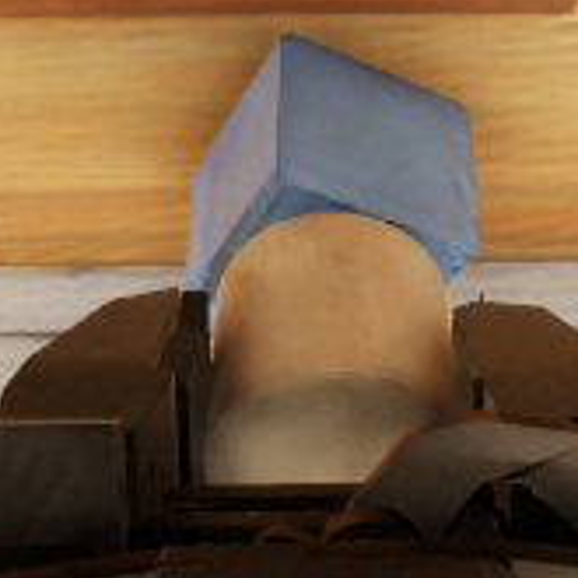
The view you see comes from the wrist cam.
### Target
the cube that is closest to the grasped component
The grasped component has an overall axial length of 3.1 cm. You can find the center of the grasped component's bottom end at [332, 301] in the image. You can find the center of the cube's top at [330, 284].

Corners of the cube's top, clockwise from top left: [278, 177], [482, 253], [374, 375], [183, 313]
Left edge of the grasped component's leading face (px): [217, 302]
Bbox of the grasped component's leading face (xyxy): [217, 207, 445, 387]
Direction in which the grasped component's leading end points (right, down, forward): [-0.03, -0.61, 0.79]
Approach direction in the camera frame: [-0.02, -0.76, 0.65]
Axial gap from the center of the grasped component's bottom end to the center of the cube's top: 7 mm
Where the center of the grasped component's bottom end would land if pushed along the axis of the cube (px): [332, 259]
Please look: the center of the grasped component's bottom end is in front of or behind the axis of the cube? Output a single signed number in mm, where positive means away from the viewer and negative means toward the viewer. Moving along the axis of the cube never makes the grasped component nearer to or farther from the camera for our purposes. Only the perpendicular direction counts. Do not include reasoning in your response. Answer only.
-5
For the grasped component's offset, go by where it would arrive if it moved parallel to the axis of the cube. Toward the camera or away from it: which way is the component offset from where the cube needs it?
Toward
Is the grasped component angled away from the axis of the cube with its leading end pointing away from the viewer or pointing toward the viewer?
Away
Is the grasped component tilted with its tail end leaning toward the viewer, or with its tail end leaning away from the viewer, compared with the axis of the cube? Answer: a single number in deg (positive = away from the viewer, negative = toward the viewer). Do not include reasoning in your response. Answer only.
-12
